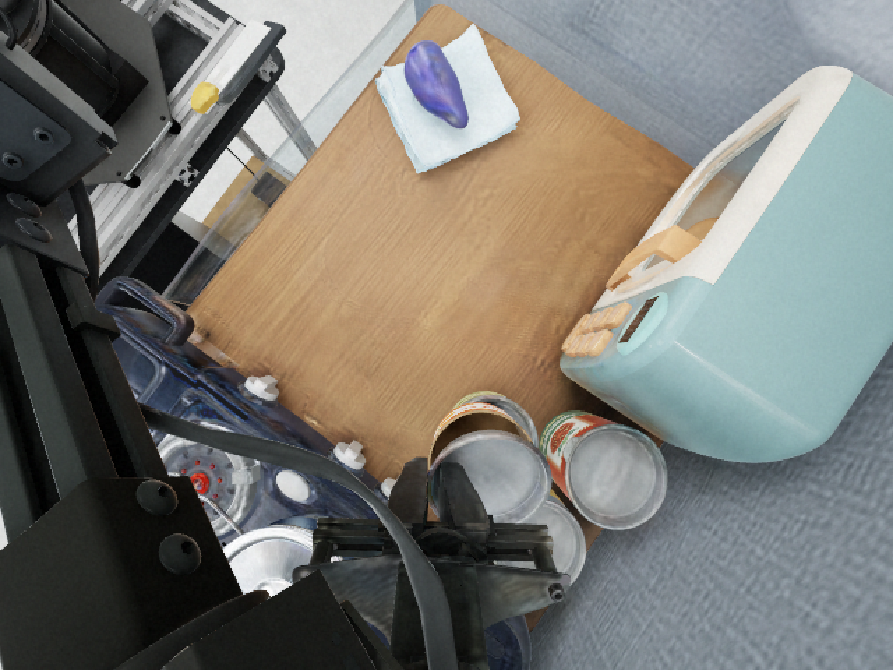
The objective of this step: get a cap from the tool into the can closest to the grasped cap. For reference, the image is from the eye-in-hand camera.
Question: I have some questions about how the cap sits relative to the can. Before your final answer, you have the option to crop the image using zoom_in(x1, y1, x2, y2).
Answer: zoom_in(390, 340, 600, 550)
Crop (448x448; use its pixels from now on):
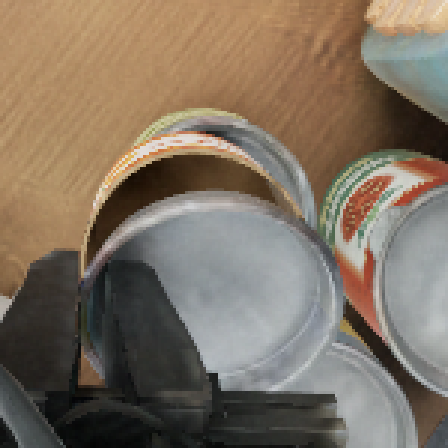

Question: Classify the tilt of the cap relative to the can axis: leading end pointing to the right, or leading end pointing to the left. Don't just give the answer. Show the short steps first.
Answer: Leading end at (205, 287)
10 mm back along its center line: (211, 316)
If it were straight, that would be at (208, 299)
The difference has a component of 3.2 px to the right
At about 4.12 px/mm, that's 3.2 / 4.12 = 0.8 mm
Its back end leans asin(0.8 / 10) = 5° that way, so its leading end points to the left
=> left

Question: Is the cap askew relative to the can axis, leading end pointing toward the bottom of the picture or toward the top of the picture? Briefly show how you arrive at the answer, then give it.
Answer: Leading end at (205, 287)
10 mm back along its center line: (211, 316)
If it were straight, that would be at (208, 299)
The difference has a component of 18.9 px toward the bottom of the picture
At about 4.22 px/mm, that's 18.9 / 4.22 = 4.5 mm
Its back end leans asin(4.5 / 10) = 27° that way, so its leading end points toward the top of the picture
=> up

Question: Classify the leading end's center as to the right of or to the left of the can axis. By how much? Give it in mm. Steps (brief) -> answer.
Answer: Leading end at (205, 287), can at (197, 267)
Gap along the axis ≈ 17.5 mm
Pushed straight in, it lands at (200, 269)
Its miss has a component of 2.8 px to the right
Scale that way ≈ 3.63 px/mm
Offset = 2.8 / 3.63 = 0.8 mm
=> 0.8 mm right

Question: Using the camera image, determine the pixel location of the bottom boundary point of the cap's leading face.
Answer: (197, 376)

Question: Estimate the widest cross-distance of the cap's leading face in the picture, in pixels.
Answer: 236

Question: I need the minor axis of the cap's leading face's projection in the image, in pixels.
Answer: 184

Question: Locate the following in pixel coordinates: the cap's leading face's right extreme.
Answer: (322, 281)

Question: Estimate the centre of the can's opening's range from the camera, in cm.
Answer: 24.1 cm

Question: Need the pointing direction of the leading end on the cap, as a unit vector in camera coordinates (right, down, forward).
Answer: [-0.06, -0.38, 0.92]
